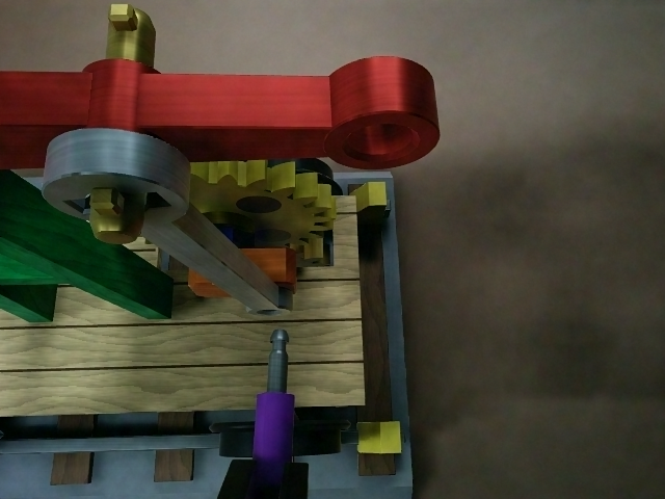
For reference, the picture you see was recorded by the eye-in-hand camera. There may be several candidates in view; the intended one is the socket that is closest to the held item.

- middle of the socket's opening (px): (269, 311)
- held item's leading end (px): (280, 330)
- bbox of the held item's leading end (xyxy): [271, 328, 288, 333]
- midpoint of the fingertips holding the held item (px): (269, 496)
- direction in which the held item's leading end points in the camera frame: [0.02, -0.92, 0.40]
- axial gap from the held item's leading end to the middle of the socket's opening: 6.4 mm
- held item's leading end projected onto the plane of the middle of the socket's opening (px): (280, 310)
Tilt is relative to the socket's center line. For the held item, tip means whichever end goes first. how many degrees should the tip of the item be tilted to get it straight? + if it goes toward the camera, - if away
+6°
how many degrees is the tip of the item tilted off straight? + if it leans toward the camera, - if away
-6°
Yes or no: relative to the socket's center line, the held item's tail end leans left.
yes
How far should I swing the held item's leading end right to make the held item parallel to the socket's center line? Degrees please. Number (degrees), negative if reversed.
-3
